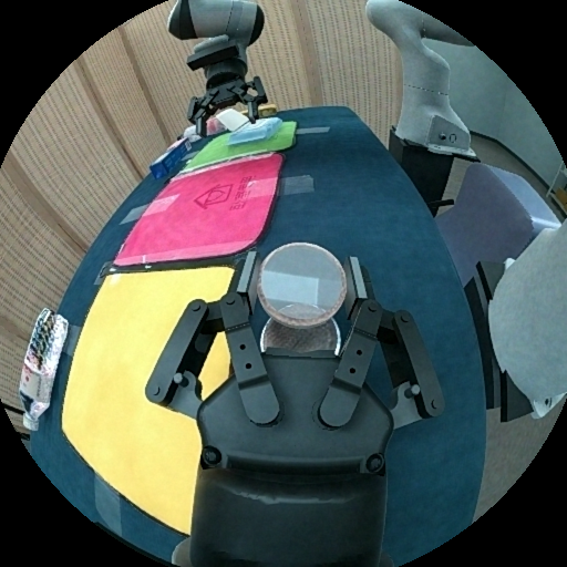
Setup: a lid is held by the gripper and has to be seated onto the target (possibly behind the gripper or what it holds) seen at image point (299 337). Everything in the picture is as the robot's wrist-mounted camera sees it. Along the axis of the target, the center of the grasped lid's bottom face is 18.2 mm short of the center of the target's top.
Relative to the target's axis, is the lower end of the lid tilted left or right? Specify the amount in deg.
7° left
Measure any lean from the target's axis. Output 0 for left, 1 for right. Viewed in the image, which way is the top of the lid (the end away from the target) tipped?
1
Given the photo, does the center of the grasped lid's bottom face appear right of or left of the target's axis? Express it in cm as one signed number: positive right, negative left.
1.06
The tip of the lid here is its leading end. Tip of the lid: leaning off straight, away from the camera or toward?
Away
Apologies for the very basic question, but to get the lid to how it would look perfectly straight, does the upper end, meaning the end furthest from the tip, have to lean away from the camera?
Yes
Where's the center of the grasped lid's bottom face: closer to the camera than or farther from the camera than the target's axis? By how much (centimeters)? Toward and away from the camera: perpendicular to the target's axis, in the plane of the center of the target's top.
2.91 cm farther
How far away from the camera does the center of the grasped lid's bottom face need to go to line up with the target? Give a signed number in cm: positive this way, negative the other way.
-2.91
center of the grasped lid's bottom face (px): (301, 285)
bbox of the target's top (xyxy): [262, 303, 338, 375]
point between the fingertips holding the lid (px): (302, 265)
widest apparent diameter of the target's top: 76 px
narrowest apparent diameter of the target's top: 70 px
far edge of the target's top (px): (291, 304)
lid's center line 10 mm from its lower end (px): (302, 279)
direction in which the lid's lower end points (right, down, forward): [0.02, 0.41, 0.91]
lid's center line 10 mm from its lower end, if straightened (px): (299, 277)
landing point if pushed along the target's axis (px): (303, 298)
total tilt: 13°
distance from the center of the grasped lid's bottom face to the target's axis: 3.10 cm
